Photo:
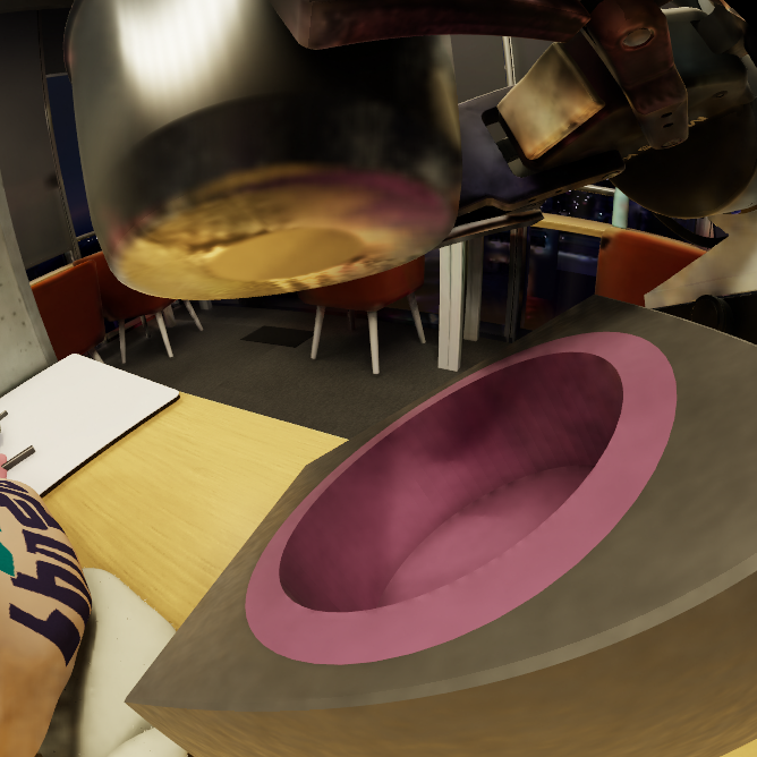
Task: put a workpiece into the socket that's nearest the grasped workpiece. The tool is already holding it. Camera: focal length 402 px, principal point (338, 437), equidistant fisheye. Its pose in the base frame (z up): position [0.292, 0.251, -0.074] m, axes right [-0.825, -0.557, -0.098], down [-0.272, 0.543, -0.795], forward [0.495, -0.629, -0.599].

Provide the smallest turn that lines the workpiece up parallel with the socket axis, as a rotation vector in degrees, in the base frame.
[-17, 17, 13]
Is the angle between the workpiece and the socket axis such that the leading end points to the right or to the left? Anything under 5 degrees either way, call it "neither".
left
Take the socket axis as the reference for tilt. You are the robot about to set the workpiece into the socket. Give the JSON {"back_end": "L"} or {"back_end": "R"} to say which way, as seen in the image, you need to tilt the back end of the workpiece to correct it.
{"back_end": "L"}
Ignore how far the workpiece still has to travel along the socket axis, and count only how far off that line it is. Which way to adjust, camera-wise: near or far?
Far.
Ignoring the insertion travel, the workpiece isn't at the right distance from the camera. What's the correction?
Move it farther from the camera.
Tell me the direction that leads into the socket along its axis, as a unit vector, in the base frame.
[-0.61, 0.00, -0.79]
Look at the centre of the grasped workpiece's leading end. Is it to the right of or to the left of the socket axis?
left
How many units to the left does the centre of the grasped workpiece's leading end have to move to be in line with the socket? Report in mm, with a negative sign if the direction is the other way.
-1
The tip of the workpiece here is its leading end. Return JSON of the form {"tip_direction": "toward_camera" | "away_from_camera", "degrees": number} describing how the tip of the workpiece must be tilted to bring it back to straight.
{"tip_direction": "away_from_camera", "degrees": 5.2}
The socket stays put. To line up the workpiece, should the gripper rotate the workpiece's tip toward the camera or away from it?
Rotate the tip 5.2° away from the camera.
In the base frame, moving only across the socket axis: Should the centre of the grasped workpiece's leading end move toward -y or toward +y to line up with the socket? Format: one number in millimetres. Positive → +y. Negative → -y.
-4
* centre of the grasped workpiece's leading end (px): (285, 258)
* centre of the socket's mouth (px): (434, 457)
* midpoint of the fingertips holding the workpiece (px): (232, 162)
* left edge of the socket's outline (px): (281, 554)
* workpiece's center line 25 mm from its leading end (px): (269, 138)
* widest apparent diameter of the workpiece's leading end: 351 px
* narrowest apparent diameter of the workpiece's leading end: 119 px
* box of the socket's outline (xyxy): [279, 352, 622, 611]
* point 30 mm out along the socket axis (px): (340, 320)
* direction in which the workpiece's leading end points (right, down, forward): [0.15, 0.98, 0.15]
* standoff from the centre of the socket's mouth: 44 mm
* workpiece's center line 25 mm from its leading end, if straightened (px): (207, 160)
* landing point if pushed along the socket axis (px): (433, 466)
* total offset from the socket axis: 4 mm
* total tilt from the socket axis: 27.4 degrees
